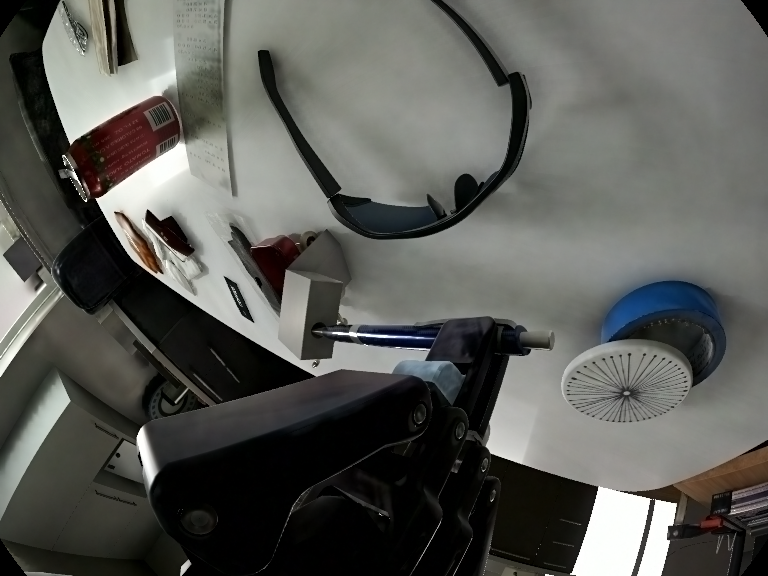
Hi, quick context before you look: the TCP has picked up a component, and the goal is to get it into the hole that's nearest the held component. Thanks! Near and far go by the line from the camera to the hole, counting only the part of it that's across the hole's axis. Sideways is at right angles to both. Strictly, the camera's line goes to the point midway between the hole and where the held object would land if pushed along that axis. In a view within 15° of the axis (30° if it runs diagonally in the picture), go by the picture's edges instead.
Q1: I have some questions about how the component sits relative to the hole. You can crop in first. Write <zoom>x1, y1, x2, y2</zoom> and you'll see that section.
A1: <zoom>260, 290, 360, 390</zoom>
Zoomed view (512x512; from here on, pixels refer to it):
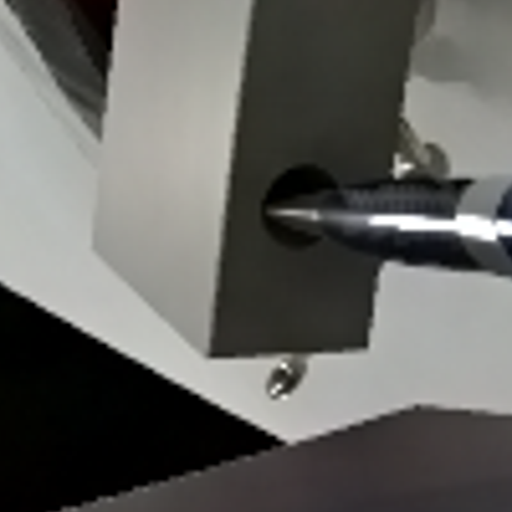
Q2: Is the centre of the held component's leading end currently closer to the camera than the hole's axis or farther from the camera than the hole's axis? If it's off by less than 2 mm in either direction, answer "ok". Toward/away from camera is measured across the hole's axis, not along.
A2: closer
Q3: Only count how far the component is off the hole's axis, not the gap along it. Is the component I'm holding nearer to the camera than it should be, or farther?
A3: It's nearer than it should be.
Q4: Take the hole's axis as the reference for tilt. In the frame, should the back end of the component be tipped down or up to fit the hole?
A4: down
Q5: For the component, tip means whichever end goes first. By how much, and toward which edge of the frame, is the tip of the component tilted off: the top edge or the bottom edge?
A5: 15° toward the bottom edge
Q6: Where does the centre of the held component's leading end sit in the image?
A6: [271, 210]
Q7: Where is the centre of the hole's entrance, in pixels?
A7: [301, 207]
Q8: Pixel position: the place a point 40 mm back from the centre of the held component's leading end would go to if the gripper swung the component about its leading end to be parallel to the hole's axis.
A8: [436, 324]
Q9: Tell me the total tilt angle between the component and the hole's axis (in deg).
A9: 16 deg
